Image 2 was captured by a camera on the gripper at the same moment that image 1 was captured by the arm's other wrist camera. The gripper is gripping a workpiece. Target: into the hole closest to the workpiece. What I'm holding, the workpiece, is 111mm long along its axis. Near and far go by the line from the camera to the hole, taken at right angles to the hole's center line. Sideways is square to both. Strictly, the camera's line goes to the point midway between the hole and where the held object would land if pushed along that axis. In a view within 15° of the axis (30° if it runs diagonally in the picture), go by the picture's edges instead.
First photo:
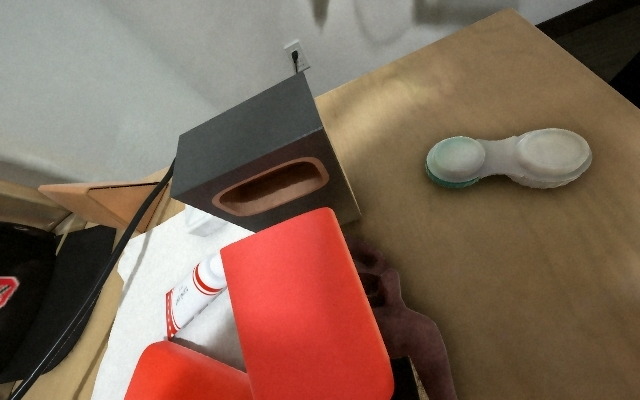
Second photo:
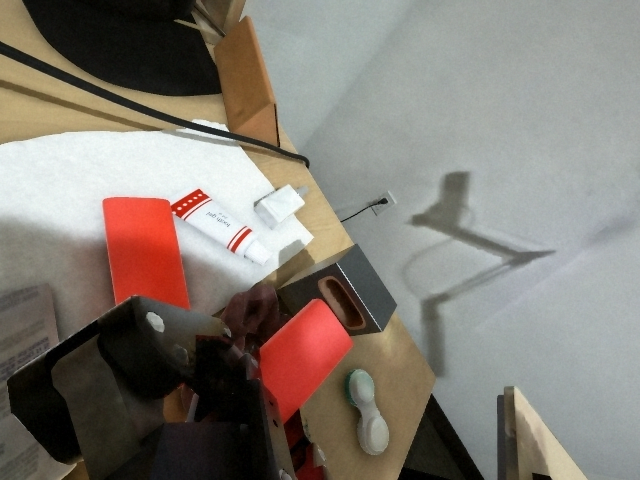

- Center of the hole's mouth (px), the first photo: (272, 191)
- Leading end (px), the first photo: (278, 230)
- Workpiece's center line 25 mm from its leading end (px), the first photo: (300, 303)
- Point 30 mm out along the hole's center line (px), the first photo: (282, 261)
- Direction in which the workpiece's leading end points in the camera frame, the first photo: [-0.34, -0.91, 0.24]
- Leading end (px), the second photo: (332, 321)
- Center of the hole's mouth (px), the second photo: (341, 303)
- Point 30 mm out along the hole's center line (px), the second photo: (319, 329)
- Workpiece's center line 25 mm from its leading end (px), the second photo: (307, 348)
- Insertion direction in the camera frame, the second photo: [0.56, -0.41, 0.72]
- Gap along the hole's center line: 19.9 mm
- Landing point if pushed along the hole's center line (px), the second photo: (346, 305)
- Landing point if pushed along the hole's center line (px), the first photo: (271, 184)

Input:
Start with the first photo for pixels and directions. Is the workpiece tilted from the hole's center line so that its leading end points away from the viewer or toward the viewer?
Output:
Toward

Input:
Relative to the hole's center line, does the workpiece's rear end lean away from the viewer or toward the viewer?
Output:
Away

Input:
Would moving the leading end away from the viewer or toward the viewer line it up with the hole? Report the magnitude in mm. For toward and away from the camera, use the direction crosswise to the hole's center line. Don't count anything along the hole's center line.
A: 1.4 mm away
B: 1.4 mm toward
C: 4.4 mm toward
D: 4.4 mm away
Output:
D

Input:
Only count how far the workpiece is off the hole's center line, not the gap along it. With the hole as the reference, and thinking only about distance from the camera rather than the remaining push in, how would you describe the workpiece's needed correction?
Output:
Further from the camera

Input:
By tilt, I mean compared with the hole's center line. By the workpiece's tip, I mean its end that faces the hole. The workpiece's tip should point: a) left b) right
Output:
b

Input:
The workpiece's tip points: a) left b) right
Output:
a

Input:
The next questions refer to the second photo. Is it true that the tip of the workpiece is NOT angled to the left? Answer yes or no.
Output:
yes

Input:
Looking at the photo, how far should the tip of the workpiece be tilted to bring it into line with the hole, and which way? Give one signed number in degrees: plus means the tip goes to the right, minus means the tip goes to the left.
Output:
-4.6°
